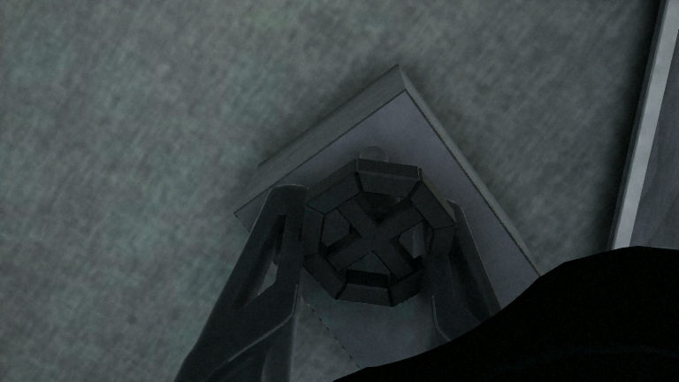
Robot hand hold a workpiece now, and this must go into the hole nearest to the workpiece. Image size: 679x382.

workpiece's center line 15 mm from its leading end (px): [374, 196]
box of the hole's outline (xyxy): [323, 167, 399, 240]
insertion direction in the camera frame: [0.03, -0.28, 0.96]
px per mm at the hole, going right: 5.9
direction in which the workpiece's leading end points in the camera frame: [0.03, -0.47, 0.88]
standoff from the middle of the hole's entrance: 2.7 mm
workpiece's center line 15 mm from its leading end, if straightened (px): [374, 176]
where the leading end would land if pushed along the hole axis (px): [373, 148]
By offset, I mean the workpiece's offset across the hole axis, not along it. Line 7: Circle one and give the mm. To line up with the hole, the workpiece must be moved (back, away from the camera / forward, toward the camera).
Back, away from the camera, 9.6 mm
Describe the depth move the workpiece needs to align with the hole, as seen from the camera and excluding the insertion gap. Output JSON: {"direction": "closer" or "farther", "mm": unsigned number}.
{"direction": "farther", "mm": 9.6}
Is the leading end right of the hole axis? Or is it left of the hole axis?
right
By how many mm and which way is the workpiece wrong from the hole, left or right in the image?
2.0 mm right
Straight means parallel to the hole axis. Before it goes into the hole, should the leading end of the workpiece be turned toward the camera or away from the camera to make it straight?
away
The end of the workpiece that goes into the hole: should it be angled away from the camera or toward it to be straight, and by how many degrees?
Away from the camera, 12°
